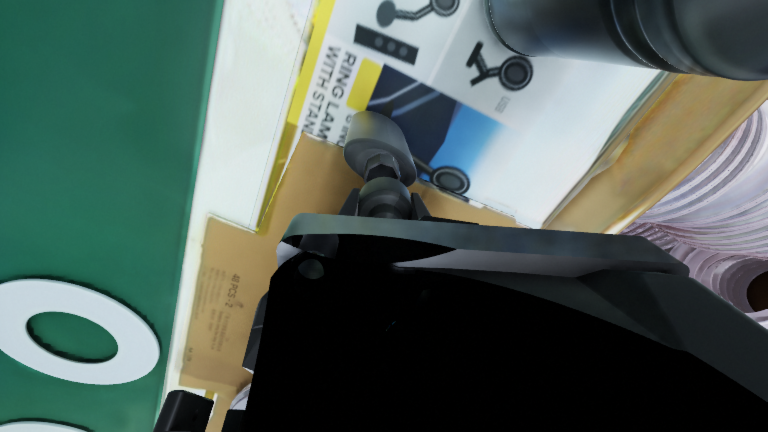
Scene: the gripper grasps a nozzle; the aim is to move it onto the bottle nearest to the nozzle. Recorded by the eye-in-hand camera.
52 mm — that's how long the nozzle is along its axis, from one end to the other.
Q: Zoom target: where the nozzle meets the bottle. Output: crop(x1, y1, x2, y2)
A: crop(320, 150, 440, 270)
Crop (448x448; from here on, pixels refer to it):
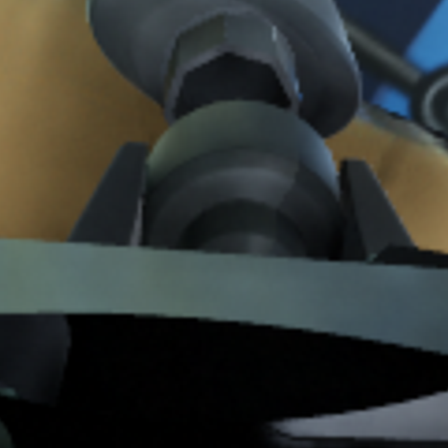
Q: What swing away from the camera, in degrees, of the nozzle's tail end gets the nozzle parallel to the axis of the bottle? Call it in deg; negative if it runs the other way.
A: 0
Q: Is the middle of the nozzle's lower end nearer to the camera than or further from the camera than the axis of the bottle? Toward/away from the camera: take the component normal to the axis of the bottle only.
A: further
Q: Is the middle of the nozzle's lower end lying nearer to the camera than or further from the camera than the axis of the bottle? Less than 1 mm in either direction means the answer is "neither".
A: further
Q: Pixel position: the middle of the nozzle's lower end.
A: (240, 189)
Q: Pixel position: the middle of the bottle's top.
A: (231, 108)
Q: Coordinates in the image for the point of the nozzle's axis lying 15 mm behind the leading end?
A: (241, 245)
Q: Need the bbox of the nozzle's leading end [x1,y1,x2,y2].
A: [143, 99, 337, 271]
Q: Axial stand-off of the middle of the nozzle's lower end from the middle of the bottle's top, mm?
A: 23.5 mm
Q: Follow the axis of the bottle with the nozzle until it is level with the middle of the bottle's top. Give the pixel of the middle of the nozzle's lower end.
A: (234, 117)
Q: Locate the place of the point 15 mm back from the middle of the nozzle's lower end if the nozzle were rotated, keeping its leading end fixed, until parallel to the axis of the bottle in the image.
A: (245, 246)
